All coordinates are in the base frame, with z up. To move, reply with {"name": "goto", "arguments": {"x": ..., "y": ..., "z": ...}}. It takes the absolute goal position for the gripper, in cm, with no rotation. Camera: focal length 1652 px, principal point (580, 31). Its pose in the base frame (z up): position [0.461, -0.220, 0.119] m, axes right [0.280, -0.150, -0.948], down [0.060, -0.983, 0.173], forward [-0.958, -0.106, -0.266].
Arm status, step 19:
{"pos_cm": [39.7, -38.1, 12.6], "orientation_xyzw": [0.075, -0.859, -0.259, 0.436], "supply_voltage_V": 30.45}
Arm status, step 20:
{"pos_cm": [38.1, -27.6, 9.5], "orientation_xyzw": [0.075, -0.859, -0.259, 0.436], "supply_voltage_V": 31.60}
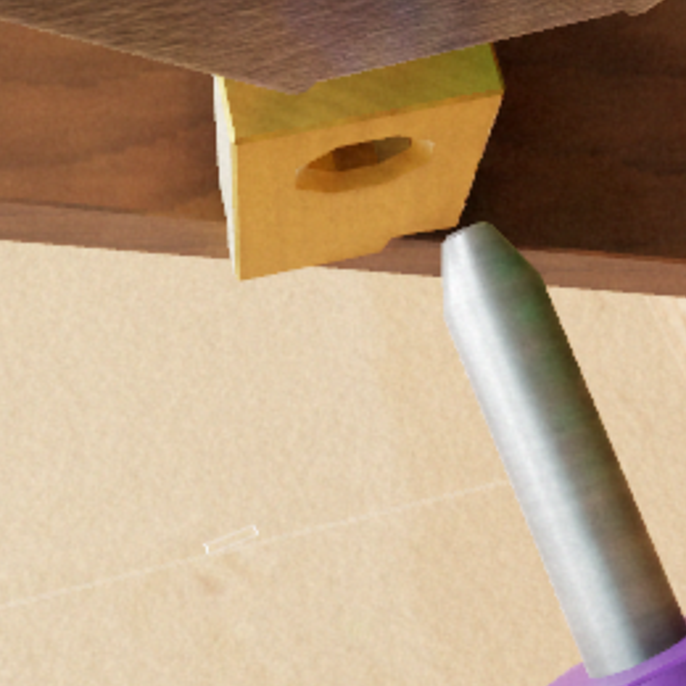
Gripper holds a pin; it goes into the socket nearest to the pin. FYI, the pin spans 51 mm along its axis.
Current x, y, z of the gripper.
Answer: [38.1, -27.6, 9.5]

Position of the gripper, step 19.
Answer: [39.7, -38.1, 12.6]

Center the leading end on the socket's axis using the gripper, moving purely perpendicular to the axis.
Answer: {"name": "goto", "arguments": {"x": 37.6, "y": -27.9, "z": 9.9}}
